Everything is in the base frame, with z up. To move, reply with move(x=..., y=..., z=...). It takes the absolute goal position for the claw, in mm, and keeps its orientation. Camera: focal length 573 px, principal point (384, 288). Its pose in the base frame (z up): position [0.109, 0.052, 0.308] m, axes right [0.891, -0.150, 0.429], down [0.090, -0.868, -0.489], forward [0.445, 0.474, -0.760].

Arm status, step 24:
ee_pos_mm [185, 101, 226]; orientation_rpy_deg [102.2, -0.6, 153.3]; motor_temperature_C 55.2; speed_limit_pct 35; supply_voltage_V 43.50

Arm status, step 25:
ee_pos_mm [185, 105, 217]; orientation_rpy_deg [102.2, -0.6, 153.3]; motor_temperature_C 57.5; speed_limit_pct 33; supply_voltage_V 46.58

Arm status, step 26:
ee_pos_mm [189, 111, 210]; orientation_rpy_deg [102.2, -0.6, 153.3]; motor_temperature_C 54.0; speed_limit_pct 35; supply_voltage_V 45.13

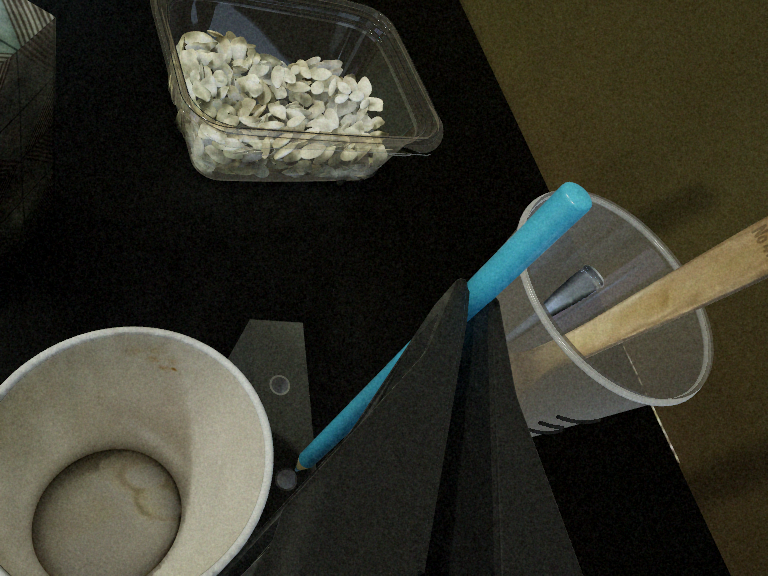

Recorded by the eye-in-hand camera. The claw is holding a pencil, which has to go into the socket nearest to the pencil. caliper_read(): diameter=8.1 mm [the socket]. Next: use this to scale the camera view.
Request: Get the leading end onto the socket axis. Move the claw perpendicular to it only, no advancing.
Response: move(x=190, y=111, z=210)

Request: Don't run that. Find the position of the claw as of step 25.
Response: [185, 105, 217]
